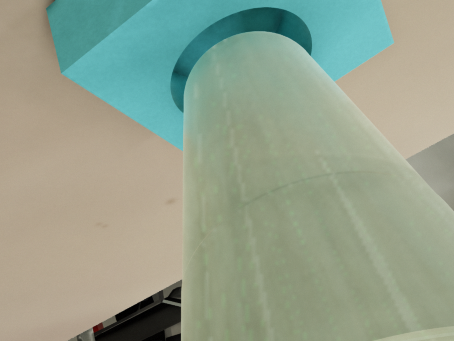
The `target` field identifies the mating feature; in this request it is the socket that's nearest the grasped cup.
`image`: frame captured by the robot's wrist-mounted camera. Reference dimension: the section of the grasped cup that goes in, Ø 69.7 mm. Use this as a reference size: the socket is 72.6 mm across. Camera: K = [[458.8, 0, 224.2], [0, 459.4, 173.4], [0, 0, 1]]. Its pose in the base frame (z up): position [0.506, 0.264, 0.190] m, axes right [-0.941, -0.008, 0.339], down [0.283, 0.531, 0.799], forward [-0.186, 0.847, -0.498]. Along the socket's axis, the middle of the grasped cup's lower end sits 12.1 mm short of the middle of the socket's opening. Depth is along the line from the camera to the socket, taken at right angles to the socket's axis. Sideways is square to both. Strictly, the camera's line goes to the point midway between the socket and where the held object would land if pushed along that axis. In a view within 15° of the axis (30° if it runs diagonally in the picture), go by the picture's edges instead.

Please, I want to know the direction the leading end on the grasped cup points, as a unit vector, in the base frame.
[-0.19, 0.33, -0.92]

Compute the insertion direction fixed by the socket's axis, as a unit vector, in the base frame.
[0.00, 0.00, -1.00]

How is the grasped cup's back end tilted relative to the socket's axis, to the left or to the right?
Left

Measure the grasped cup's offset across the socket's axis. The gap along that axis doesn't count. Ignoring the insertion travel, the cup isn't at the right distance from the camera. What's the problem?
It's too far from the camera.

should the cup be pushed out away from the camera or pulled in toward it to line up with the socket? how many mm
pulled in toward the camera, 3.7 mm

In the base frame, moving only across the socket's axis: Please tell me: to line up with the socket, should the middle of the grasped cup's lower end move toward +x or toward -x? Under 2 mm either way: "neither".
neither

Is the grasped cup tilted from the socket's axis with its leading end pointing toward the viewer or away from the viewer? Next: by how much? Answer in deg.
22° away

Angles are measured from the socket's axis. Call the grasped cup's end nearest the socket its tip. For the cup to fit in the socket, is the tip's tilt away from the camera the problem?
Yes

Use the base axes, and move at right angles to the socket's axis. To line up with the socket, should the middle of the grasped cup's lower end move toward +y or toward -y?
-y
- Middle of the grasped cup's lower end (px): (251, 95)
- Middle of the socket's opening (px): (242, 72)
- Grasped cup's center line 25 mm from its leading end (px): (261, 123)
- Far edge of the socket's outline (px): (262, 110)
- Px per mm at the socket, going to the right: 2.1
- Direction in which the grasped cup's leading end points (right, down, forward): [-0.14, -0.62, 0.77]
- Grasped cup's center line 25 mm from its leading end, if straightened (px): (271, 135)
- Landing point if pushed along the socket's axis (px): (242, 78)
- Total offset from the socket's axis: 4.1 mm
